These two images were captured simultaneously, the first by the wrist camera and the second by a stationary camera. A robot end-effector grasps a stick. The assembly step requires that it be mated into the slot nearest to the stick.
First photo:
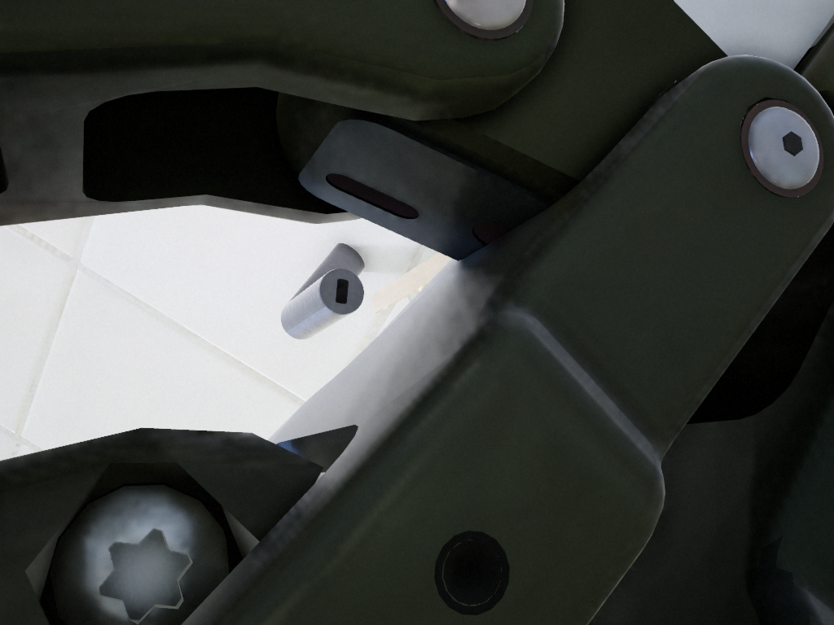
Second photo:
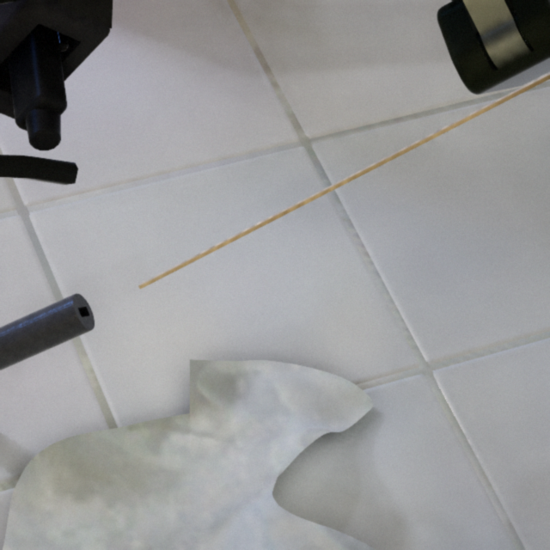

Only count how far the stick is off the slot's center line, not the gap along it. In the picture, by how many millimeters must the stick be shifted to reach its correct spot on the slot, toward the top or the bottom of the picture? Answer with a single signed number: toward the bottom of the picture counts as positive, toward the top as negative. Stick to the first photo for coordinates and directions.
-8.5 mm

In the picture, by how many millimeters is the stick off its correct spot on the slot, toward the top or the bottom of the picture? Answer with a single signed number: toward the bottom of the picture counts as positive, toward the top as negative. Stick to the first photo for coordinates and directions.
+8.5 mm
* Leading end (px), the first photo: [374, 303]
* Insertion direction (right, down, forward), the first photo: [-0.39, 0.20, 0.90]
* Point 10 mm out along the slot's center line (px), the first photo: [354, 282]
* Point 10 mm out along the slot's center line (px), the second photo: [111, 299]
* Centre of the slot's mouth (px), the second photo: [83, 311]
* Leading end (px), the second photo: [140, 286]

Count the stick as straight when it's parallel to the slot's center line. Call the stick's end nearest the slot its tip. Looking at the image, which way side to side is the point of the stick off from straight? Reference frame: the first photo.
Right

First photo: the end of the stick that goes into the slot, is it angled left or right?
right

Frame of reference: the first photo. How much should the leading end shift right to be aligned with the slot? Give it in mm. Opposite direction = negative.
-0.2

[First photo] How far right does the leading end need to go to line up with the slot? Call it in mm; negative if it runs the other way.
-0.2
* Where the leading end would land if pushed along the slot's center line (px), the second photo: [73, 315]

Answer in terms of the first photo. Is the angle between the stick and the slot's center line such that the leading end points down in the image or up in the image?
Up

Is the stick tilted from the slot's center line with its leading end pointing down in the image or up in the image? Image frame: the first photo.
Up
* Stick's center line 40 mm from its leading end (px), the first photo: [435, 267]

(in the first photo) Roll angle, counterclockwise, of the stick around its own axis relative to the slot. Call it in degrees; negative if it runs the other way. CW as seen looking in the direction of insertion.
13

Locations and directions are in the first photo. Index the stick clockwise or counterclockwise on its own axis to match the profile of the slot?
Clockwise
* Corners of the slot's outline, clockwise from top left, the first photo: [337, 278], [348, 280], [346, 304], [335, 302]
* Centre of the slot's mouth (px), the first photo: [342, 291]
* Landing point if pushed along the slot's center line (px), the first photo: [342, 322]
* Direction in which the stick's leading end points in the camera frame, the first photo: [-0.35, 0.17, 0.92]
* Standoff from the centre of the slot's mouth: 24.3 mm

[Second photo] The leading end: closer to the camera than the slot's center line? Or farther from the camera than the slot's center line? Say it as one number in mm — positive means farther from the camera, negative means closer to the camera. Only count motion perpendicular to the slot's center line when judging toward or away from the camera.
-8.5

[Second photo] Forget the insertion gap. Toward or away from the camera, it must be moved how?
Away from the camera
